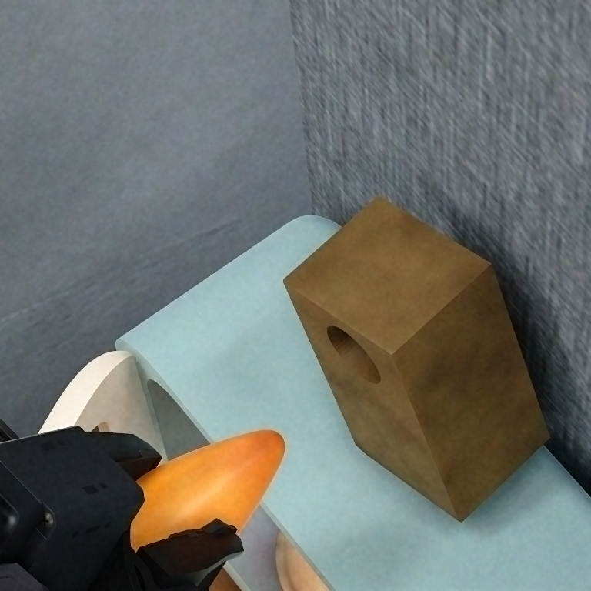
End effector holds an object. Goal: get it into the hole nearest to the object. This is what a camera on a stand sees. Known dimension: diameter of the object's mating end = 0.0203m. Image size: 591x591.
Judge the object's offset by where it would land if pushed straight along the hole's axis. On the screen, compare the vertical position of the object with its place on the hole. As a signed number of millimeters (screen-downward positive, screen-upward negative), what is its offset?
+3.2 mm
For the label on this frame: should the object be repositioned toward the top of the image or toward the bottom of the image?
Top
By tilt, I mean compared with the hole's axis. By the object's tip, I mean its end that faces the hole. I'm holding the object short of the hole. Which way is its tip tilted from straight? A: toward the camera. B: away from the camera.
A
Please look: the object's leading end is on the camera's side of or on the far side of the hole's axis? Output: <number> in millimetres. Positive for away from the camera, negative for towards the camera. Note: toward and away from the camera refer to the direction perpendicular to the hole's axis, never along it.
+1.2
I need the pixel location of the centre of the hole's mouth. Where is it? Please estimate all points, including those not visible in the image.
(353, 354)
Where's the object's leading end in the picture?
(281, 435)
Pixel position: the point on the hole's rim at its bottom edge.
(379, 383)
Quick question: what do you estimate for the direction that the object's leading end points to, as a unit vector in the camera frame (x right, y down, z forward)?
[0.76, -0.61, 0.24]
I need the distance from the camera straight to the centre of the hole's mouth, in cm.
61.2 cm
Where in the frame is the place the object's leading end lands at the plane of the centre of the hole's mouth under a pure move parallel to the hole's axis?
(360, 364)
